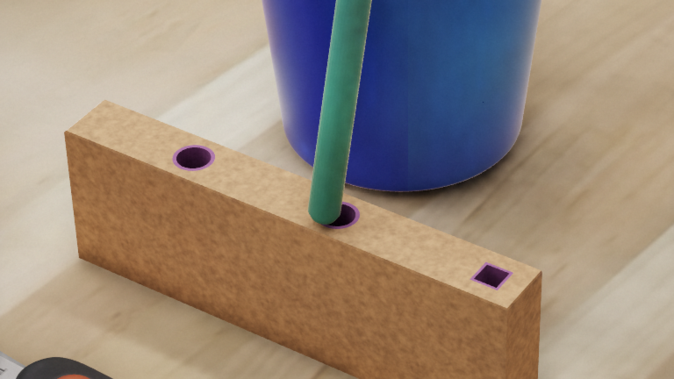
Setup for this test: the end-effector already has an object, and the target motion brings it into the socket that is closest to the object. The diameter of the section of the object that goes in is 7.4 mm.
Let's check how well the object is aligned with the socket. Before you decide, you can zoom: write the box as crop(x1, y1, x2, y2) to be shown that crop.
crop(240, 120, 390, 270)
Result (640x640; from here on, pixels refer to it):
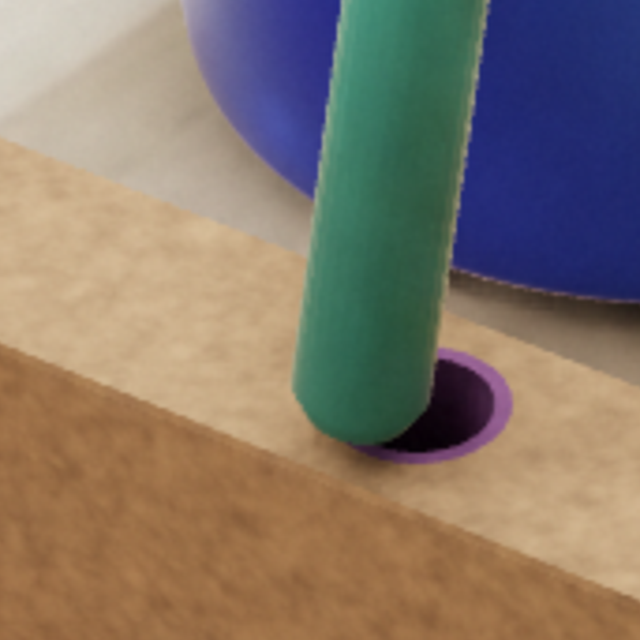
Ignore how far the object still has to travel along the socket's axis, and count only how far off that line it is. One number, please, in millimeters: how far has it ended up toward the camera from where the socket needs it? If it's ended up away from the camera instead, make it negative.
+1.8 mm
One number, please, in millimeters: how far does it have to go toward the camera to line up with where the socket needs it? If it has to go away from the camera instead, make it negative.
-1.8 mm
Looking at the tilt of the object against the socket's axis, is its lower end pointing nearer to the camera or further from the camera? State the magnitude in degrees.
3° nearer
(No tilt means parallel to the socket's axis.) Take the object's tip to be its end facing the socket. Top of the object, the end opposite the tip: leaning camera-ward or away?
Away
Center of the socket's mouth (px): x=418, y=404
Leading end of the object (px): x=357, y=413
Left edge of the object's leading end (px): x=288, y=407
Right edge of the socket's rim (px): x=495, y=402
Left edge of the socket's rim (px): x=341, y=406
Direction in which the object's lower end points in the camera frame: [-0.12, 0.81, 0.57]
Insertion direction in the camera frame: [0.02, 0.79, 0.62]
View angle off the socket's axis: 51°
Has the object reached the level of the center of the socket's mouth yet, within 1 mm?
Yes
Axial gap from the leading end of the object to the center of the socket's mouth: 1.0 mm
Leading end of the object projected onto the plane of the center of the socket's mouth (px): x=357, y=427
